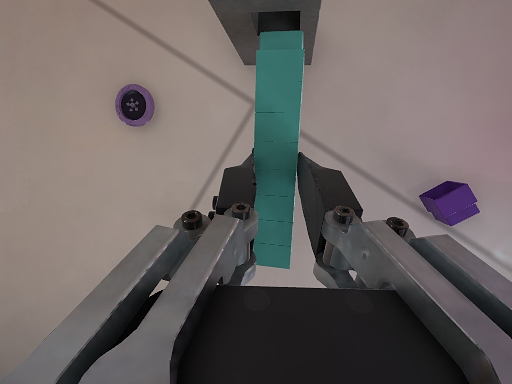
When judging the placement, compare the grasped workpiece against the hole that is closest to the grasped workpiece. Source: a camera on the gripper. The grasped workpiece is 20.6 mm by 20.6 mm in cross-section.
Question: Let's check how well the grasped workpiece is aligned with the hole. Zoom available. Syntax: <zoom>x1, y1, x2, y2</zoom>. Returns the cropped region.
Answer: <zoom>130, 0, 410, 280</zoom>
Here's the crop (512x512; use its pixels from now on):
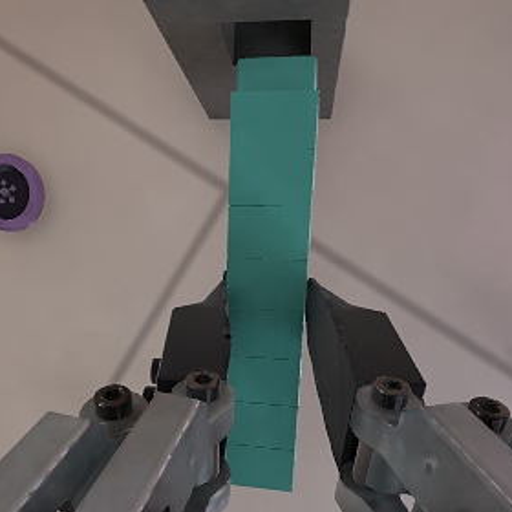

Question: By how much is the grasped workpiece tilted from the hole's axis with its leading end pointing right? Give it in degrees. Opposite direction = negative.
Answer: -1

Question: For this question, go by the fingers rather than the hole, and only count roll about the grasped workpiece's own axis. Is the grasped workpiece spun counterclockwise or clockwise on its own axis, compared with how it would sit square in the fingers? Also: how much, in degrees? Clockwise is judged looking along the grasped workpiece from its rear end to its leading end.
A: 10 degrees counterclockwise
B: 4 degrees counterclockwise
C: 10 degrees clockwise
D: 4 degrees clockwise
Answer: A

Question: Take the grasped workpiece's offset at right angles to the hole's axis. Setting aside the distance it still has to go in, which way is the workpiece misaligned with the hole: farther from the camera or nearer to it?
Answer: Nearer

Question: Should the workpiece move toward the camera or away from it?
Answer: away

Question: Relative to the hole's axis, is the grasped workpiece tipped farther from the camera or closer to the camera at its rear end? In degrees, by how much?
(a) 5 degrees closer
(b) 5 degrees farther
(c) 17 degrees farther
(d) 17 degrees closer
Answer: b

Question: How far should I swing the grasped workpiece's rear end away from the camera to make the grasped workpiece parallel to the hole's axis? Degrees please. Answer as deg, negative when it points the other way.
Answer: -5

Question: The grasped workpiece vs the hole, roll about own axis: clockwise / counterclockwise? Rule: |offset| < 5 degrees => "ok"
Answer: ok

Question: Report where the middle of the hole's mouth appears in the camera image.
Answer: (268, 44)

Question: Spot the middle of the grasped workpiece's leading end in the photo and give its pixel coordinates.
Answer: (279, 70)

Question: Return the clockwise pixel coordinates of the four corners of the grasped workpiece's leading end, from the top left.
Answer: (236, 57), (316, 54), (317, 81), (248, 83)

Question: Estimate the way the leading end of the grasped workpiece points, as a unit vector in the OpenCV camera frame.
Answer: [0.03, -0.97, -0.24]

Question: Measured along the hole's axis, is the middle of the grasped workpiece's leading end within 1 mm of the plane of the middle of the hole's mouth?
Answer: No

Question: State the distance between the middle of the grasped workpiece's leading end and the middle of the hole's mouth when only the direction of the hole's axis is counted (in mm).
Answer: 10.1

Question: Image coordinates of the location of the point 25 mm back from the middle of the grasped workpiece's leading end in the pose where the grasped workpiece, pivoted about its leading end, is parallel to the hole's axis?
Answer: (273, 174)

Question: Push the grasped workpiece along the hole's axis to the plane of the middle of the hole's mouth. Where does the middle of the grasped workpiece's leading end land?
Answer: (282, 26)

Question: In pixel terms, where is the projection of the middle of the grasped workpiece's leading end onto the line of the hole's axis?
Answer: (266, 85)
